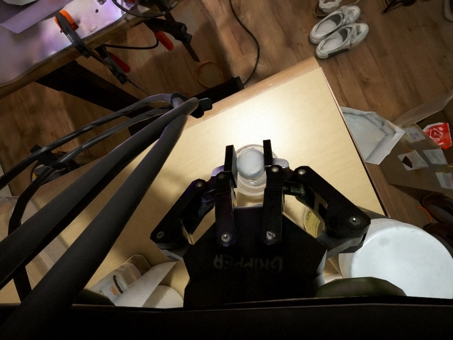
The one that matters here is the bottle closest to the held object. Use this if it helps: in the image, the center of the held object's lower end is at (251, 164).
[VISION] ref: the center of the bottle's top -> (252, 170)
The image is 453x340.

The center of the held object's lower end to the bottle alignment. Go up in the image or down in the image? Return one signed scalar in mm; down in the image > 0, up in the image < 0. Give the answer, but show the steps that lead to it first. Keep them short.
Leading end at (251, 164), bottle at (252, 170)
Gap along the axis ≈ 7.5 mm
Pushed straight on, it lands at (251, 164)
Its miss has a component of 5.5 px up in the image
Scale that way ≈ 0.99 px/mm
Offset = 5.5 / 0.99 = 5.6 mm
Answer: 5.6

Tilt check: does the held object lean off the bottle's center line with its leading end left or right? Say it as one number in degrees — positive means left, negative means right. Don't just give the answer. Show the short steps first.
Leading end at (251, 164)
10 mm back along its center line: (250, 161)
If it were straight, that would be at (251, 164)
The difference has a component of 1.0 px left
At about 1.08 px/mm, that's 1.0 / 1.08 = 0.9 mm
Its tail end leans asin(0.9 / 10) = 5° that way, so its leading end points right
Answer: -5
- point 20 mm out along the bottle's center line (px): (251, 170)
